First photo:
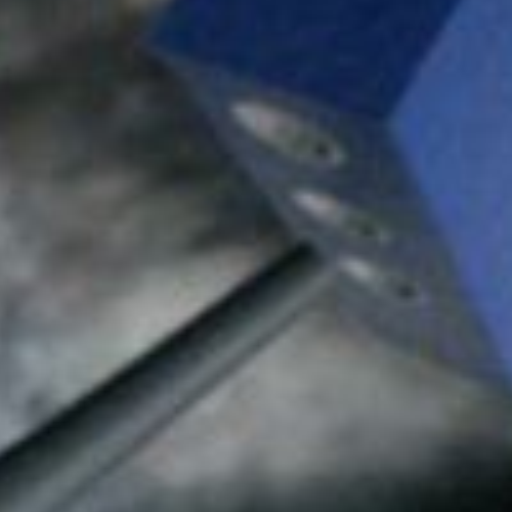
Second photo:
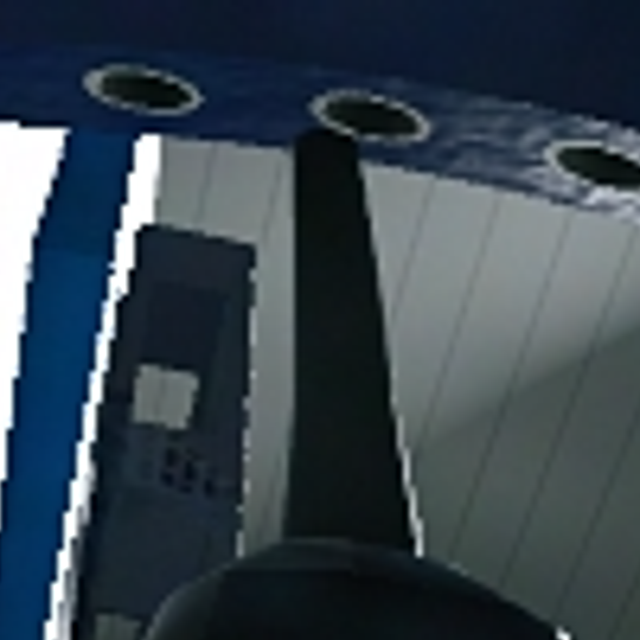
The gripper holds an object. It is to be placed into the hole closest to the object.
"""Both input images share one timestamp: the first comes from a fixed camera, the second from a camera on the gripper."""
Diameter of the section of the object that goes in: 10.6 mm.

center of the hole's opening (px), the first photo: (339, 216)
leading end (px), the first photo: (319, 263)
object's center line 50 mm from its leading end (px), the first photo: (15, 497)
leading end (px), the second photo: (325, 147)
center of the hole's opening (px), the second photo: (370, 118)
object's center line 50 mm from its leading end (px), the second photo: (348, 484)
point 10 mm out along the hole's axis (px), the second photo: (358, 186)
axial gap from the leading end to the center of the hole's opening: 5.6 mm
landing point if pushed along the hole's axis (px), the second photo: (332, 109)
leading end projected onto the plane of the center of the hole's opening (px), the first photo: (342, 226)
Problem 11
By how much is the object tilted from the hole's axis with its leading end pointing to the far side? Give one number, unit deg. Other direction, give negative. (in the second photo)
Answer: 20
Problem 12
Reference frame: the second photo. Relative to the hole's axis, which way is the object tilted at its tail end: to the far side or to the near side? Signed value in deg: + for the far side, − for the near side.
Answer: -20
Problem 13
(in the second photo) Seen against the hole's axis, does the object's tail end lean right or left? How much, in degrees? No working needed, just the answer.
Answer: right, 10°
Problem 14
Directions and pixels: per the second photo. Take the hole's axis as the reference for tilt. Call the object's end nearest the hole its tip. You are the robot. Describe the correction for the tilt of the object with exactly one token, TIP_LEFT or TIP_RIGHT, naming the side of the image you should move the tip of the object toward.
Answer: TIP_RIGHT
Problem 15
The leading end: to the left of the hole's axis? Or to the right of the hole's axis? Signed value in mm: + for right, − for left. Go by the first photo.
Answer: 0.9
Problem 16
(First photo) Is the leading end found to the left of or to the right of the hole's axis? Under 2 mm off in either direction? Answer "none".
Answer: none
